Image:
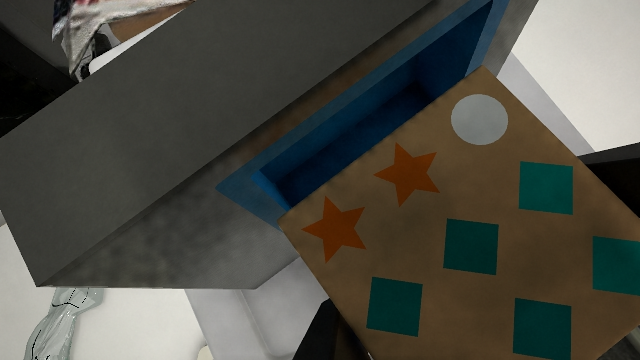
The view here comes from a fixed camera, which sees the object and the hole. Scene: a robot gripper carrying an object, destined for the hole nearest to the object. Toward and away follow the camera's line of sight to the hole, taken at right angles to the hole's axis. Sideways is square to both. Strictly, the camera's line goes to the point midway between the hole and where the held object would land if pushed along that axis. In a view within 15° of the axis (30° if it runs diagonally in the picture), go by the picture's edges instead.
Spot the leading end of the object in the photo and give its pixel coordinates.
[379, 173]
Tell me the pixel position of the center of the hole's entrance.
[375, 139]
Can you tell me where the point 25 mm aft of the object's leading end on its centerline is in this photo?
[437, 244]
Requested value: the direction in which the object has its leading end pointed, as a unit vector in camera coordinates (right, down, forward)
[-0.58, -0.76, 0.28]
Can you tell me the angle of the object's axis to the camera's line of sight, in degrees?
78
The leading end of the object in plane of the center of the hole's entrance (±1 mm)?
no
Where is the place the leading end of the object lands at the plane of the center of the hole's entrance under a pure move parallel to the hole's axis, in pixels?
[367, 159]
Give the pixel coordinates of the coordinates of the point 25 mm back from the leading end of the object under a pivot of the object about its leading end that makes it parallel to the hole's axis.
[437, 244]
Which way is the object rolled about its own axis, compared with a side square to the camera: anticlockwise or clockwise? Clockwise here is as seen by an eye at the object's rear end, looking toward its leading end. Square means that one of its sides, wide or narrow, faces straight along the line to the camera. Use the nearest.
clockwise
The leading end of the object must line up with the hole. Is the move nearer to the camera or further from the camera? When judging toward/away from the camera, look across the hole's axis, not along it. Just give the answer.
nearer
